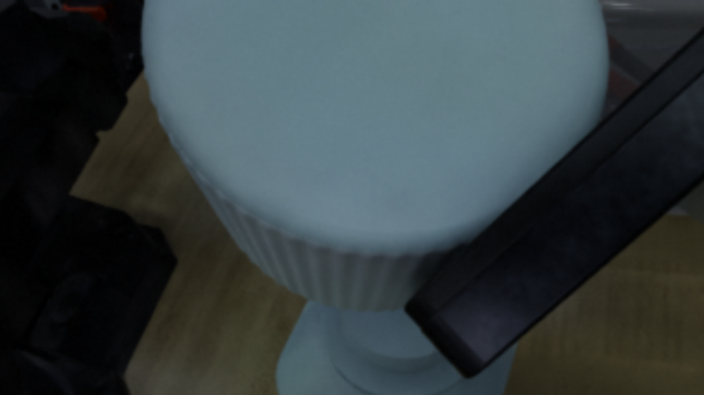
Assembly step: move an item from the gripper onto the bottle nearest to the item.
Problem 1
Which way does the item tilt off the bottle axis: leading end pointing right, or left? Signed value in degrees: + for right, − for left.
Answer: -6

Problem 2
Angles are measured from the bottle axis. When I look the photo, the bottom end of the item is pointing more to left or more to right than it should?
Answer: left

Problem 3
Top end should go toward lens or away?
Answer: away

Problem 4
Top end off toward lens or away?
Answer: toward

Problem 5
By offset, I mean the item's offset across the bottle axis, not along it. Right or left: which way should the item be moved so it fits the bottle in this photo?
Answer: right

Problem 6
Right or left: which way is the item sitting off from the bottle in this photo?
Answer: left

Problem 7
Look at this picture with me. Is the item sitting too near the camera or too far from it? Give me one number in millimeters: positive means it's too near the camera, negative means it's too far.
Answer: -1.6 mm

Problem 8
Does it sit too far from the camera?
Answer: Yes.

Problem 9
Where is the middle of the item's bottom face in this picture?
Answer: (369, 163)

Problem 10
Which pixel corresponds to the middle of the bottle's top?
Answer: (403, 294)

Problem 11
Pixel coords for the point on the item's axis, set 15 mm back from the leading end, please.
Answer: (379, 73)

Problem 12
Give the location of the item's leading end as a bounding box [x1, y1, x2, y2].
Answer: [212, 29, 519, 312]

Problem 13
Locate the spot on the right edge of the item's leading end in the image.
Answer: (519, 169)

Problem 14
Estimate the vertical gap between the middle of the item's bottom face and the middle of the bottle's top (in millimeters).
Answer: 33.8

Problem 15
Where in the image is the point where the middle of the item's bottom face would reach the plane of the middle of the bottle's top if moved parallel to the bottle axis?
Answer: (377, 287)
